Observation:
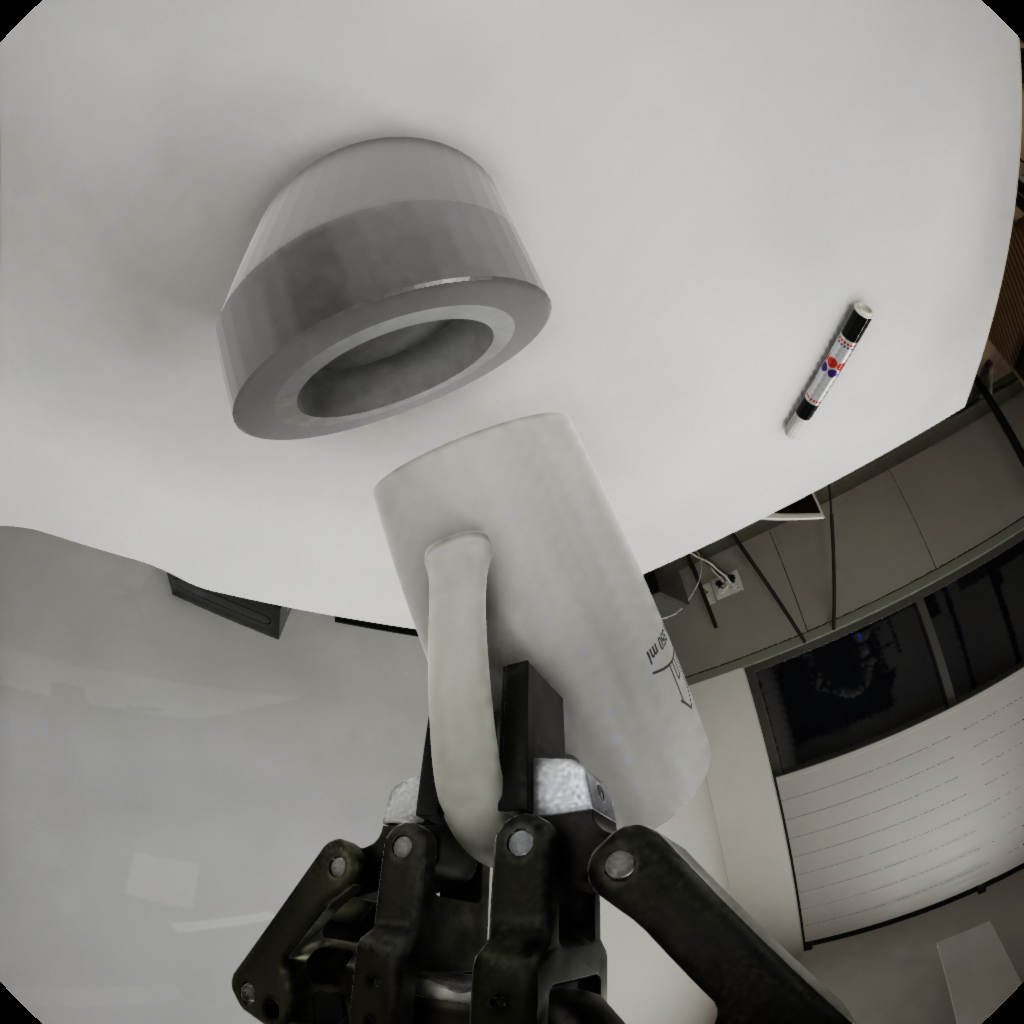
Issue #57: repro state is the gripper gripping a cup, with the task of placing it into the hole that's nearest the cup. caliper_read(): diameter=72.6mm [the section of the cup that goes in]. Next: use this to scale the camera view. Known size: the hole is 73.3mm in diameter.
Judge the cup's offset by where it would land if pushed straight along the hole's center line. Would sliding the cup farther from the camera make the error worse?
No
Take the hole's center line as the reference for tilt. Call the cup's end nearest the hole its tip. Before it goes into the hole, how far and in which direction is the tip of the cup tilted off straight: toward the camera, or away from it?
2.2° away from the camera
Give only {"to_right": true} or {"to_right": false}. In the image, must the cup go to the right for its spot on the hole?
{"to_right": false}
